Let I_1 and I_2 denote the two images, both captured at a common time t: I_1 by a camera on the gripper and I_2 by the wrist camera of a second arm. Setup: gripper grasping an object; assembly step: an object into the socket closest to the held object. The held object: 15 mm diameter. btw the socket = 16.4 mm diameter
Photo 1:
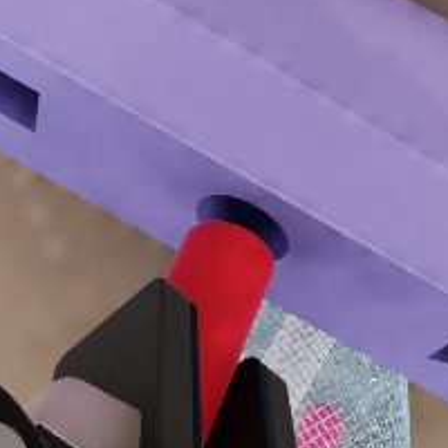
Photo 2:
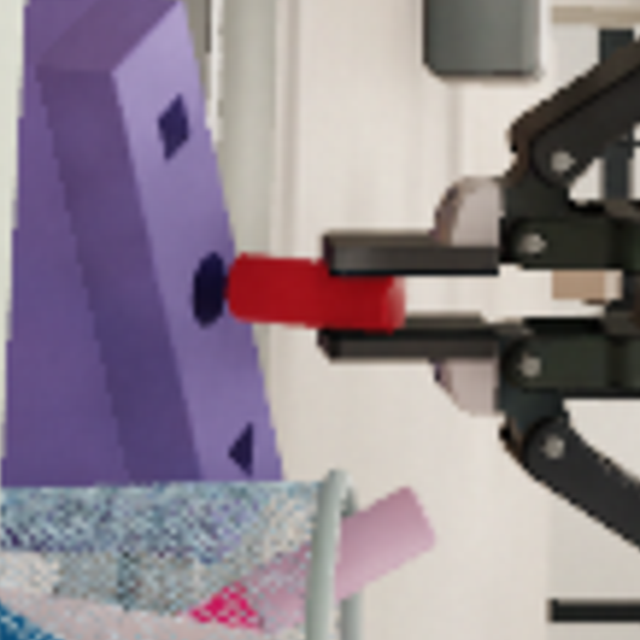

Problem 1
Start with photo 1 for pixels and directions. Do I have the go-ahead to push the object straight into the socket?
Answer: Not yet. Tilt the object's rear end 3 degrees left and 7 degrees farther from the camera, pivoting on its leading end. Shift the object 2.4 mm farther from the camera. Then slide it straight in.
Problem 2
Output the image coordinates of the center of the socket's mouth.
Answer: (242, 229)
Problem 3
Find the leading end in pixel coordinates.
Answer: (231, 249)
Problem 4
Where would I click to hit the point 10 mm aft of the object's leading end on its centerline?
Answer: (209, 299)
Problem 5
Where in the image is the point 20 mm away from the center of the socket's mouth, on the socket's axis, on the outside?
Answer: (188, 329)
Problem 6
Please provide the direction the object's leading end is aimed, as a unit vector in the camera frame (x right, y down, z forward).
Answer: [0.32, -0.78, 0.53]
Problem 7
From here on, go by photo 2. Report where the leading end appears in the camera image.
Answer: (236, 286)
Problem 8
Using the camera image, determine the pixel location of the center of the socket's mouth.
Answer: (209, 290)
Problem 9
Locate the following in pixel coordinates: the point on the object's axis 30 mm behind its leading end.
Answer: (358, 297)
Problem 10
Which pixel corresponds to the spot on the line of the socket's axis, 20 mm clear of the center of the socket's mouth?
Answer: (286, 299)
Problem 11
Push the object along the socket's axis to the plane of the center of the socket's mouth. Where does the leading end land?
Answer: (214, 283)
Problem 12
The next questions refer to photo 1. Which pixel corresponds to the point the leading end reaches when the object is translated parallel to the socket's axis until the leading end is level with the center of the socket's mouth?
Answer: (245, 222)
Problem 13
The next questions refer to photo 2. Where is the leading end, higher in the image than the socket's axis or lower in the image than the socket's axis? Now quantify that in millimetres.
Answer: Higher, 1.5 mm
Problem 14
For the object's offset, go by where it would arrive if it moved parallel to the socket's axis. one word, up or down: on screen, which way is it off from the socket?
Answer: up
